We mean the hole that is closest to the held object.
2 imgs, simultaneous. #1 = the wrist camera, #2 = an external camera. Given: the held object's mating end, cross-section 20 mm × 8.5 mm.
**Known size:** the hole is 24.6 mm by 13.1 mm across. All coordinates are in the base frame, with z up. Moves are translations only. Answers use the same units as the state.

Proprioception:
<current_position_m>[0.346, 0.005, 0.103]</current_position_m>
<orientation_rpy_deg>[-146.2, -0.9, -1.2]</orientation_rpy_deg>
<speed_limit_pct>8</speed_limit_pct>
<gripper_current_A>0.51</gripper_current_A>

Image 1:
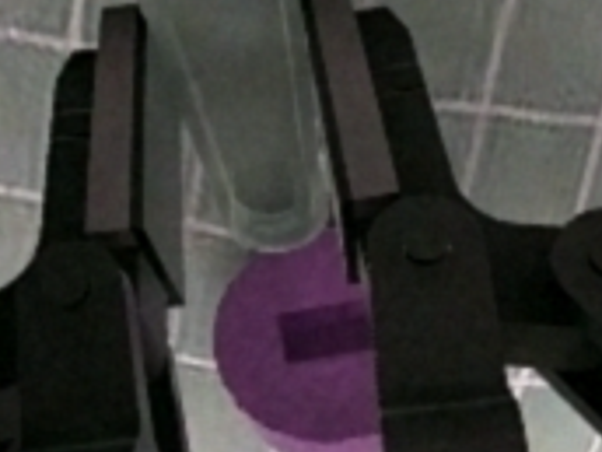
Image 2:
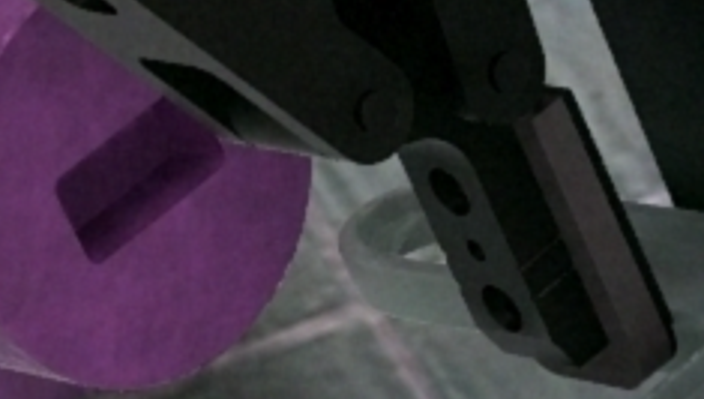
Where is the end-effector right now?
[0.346, 0.005, 0.103]
